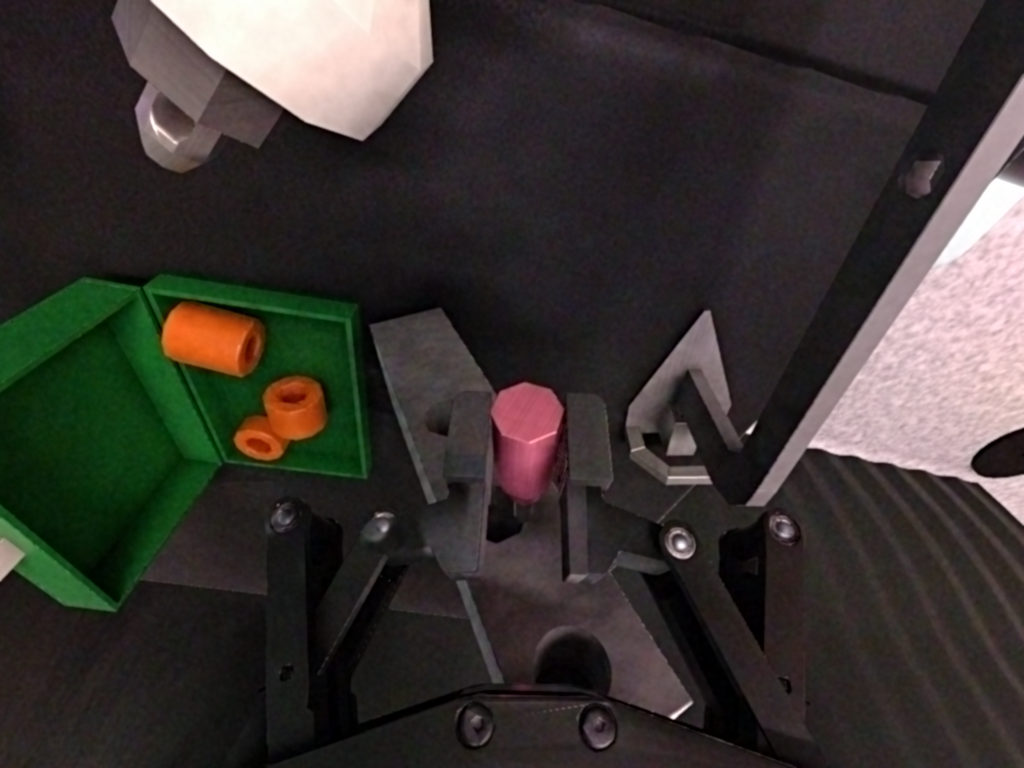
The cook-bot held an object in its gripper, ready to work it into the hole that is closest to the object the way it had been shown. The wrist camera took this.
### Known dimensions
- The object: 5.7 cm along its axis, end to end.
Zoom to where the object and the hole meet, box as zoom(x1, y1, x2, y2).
zoom(430, 340, 670, 580)
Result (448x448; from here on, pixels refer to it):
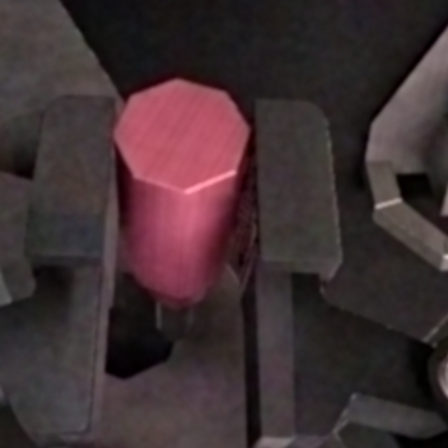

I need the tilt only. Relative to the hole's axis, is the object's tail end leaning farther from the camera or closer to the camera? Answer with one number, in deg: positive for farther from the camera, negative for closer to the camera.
-8.8

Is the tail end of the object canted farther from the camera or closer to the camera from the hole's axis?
Closer

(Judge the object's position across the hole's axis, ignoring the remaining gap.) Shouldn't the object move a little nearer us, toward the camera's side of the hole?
No

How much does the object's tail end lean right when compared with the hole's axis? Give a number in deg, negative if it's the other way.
0.1
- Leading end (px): (174, 334)
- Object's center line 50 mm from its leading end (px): (179, 167)
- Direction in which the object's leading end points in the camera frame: [0.01, 0.63, 0.78]

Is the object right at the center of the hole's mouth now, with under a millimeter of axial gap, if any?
Yes
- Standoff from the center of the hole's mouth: 1 mm
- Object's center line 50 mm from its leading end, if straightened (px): (174, 116)
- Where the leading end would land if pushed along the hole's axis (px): (174, 337)
